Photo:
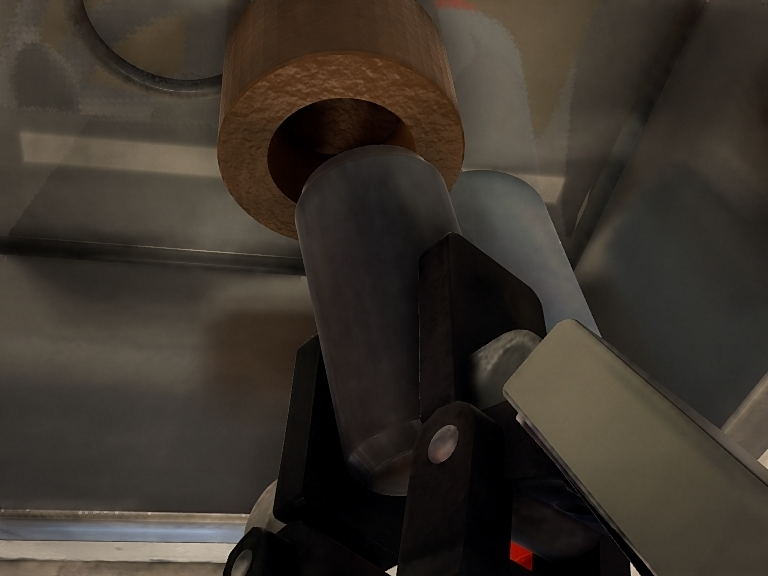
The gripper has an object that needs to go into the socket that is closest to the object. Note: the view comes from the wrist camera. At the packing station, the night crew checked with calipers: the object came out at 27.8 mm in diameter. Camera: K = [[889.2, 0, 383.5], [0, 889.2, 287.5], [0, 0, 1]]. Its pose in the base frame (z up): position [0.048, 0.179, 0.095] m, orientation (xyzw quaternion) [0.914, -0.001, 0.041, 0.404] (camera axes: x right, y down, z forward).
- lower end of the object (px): (366, 188)
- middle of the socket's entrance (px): (342, 159)
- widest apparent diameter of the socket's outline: 149 px
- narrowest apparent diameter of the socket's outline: 116 px
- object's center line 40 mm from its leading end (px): (417, 383)
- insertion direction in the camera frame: [-0.08, -0.74, 0.67]
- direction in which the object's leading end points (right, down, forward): [-0.21, -0.83, 0.51]
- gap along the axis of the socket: 10.6 mm
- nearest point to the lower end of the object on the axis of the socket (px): (345, 197)
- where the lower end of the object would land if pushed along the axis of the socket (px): (362, 151)
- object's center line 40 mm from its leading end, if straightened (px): (382, 362)
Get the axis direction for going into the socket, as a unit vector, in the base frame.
[0.00, 0.00, -1.00]
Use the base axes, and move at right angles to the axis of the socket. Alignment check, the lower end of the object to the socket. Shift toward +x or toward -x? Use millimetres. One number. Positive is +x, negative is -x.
-3.9
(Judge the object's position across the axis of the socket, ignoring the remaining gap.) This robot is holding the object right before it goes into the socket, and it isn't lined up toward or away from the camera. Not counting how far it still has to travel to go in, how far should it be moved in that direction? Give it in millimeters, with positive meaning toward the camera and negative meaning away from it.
-1.7 mm
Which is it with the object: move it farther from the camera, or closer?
Move it farther from the camera, 1.7 mm.
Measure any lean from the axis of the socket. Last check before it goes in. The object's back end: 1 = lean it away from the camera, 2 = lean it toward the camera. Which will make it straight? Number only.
2
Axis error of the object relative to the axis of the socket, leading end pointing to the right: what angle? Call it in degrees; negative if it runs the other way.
-8
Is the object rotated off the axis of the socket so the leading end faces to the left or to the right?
left
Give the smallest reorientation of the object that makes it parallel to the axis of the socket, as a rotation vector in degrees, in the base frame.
[-10, -9, 0]
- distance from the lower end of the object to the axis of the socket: 4.4 mm
